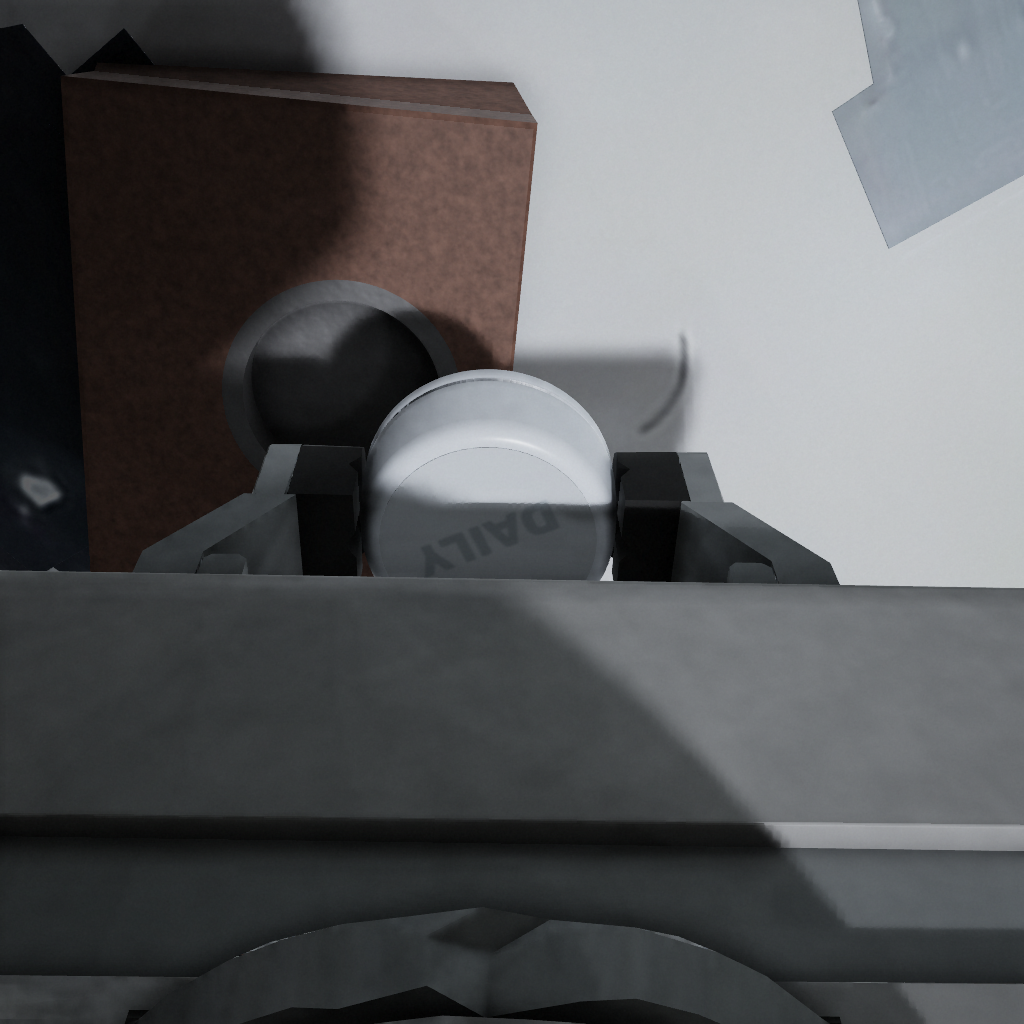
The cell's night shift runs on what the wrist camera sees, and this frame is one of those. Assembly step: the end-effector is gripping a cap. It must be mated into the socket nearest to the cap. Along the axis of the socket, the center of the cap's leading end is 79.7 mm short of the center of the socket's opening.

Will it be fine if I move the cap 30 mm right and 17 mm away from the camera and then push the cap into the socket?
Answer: No. That move goes the wrong way. Tilt the cap's tail end 8 degrees toward the camera, pivoting on its leading end. Move the cap 30 mm left and 17 mm away from the camera. Then guide it straight in.
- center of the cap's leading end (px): (489, 481)
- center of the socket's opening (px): (342, 398)
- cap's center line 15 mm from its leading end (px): (488, 529)
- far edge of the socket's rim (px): (330, 488)
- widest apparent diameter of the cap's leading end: 246 px
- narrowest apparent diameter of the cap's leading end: 214 px
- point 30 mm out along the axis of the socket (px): (327, 443)
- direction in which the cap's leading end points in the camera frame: [-0.01, -0.52, 0.86]
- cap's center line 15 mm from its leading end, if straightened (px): (491, 518)
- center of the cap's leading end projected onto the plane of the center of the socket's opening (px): (483, 349)
